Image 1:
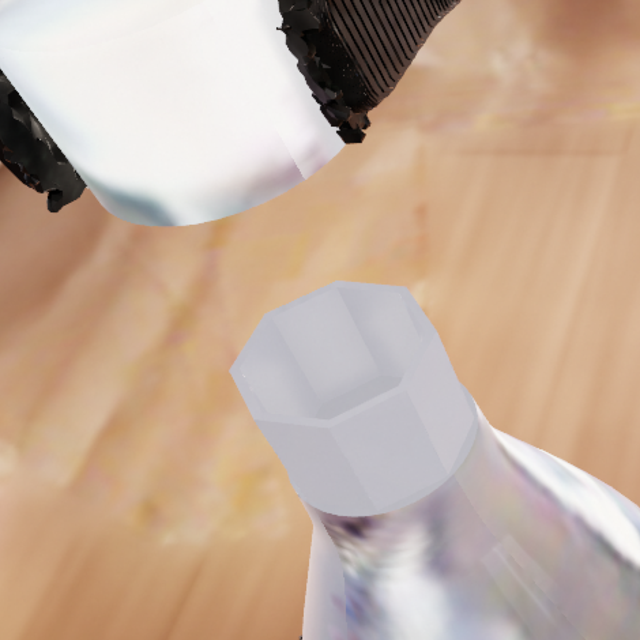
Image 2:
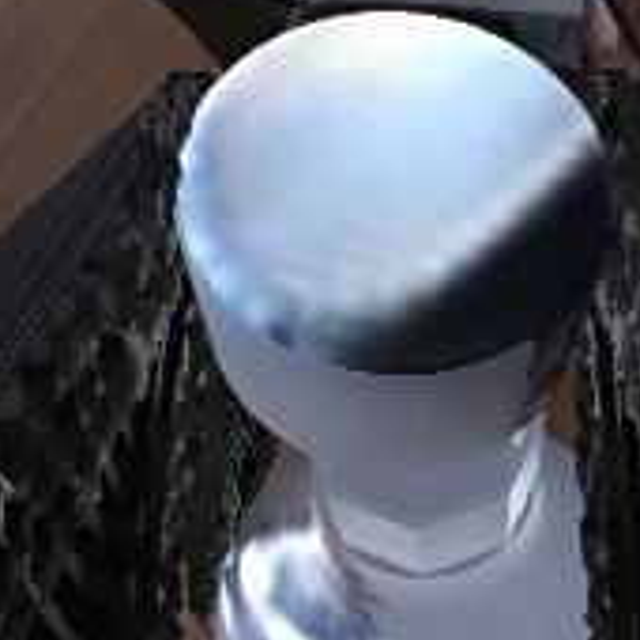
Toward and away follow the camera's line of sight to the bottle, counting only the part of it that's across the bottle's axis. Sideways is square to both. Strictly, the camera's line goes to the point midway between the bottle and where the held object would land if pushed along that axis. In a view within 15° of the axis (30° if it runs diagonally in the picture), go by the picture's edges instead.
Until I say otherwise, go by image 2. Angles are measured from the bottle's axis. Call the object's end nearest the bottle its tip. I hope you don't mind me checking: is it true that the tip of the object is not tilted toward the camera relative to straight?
Yes
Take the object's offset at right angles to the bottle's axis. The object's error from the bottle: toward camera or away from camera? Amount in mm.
Toward camera, 3.2 mm.
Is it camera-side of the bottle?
Yes.
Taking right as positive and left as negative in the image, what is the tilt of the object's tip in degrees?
-4°
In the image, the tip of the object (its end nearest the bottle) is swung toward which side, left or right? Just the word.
left
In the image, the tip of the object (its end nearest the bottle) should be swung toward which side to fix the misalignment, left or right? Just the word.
right
